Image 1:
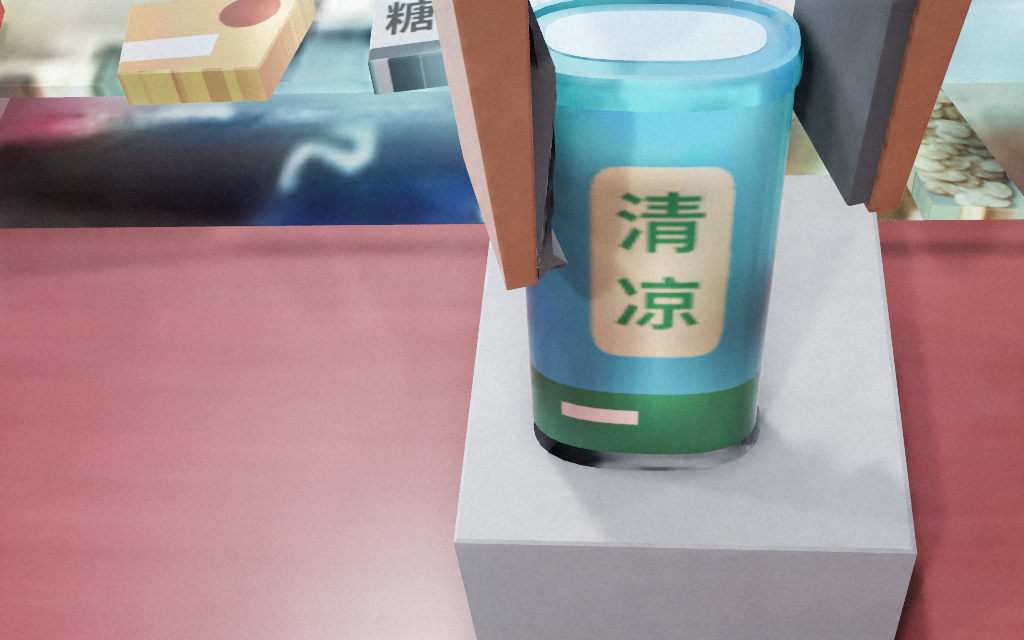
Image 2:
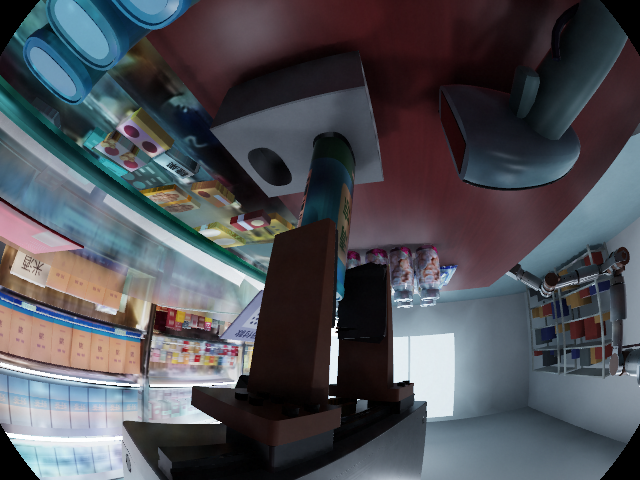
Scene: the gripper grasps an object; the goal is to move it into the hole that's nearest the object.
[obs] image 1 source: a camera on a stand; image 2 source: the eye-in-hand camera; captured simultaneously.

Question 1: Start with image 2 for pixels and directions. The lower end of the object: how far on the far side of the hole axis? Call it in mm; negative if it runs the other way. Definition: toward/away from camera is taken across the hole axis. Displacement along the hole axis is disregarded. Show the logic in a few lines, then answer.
Image 2: leading end at (335, 160), hole at (335, 156)
Image 1: leading end at (643, 407), hole at (645, 418)
Let g be the gap along the axis, d the offset away from image 2's camera, and s the offset to the right in image 2
s ≈ 0.2 mm
In image 2 it looks 2.8 mm out along the axis: 0.74 g + 0.67 d = 2.8
In image 1 it looks -0.4 mm across the axis (right is positive): -0.95 d - 0.3 s = -0.4
Solving: g = 3.5 mm, d = 0.4 mm
Final answer: 0.4
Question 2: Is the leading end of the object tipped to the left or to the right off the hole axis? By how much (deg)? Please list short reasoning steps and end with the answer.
Leading end at (335, 160)
30 mm back along its center line: (329, 203)
If it were straight, that would be at (335, 204)
The difference has a component of 5.8 px to the left
At about 1.91 px/mm, that's 5.8 / 1.91 = 3.0 mm
Its back end leans asin(3.0 / 30) = 6° that way, so its leading end points to the right
Final answer: Right, 6 deg
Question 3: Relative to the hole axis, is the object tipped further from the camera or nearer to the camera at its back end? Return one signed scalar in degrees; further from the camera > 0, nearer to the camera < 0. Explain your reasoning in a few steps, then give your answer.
If it were straight, the object would be seen about 49° from end-on
It's seen about 49° from end-on
Its back end leans 49 - 49 = 0°
Final answer: 0
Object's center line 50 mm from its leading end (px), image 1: (650, 187)
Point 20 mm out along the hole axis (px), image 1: (644, 348)
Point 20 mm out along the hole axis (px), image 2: (335, 182)
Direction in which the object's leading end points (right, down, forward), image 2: [0.14, -0.91, 0.40]
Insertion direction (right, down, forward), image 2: [0.04, -0.92, 0.39]
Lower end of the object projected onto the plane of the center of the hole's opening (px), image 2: (335, 156)
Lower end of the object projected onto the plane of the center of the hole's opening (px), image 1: (643, 418)
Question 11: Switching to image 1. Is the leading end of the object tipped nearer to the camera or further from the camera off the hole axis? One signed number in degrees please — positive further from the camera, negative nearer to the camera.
-5
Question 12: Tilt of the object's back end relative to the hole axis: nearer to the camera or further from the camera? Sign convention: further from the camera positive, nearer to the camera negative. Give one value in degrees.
5
